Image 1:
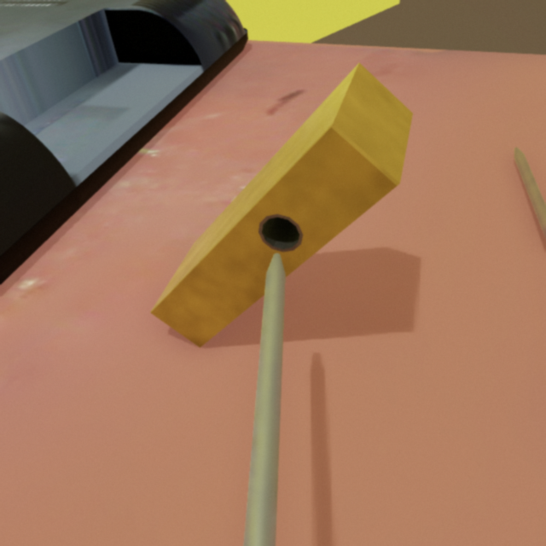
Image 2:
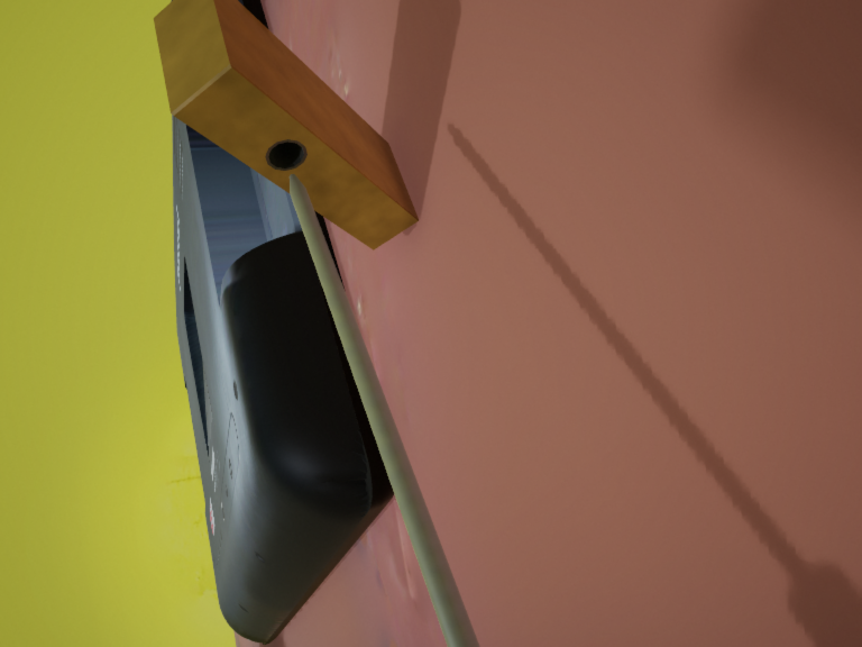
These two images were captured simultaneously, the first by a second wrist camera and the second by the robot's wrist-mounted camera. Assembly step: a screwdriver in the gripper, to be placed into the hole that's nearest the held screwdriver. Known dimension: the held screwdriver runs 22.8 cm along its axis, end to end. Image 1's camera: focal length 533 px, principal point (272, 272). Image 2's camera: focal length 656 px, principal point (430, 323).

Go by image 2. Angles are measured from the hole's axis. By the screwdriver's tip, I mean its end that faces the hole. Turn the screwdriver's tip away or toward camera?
toward
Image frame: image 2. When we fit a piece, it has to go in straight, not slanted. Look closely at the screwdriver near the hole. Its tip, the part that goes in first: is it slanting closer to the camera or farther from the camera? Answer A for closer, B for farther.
B
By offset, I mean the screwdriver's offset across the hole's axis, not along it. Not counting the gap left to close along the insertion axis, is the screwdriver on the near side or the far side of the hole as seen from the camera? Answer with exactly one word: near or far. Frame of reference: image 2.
near
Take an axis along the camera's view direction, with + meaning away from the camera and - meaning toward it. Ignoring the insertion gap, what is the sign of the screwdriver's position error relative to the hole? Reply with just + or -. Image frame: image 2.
-
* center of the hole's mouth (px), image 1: (280, 233)
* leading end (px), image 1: (276, 255)
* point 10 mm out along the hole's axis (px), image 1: (268, 259)
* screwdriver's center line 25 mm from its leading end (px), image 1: (272, 335)
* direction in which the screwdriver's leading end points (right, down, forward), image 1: [0.04, -0.61, 0.79]
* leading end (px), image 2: (292, 176)
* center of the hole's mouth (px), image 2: (286, 155)
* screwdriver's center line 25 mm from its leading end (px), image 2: (314, 236)
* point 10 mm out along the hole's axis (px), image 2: (294, 183)
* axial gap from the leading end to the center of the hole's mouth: 9 mm
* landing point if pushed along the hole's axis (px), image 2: (285, 150)
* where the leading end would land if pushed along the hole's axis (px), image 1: (287, 232)
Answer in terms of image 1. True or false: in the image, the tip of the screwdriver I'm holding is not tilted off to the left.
False
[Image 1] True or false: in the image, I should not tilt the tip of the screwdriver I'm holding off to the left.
True
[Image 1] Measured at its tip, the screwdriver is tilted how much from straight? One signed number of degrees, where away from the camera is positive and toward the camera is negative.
+7°
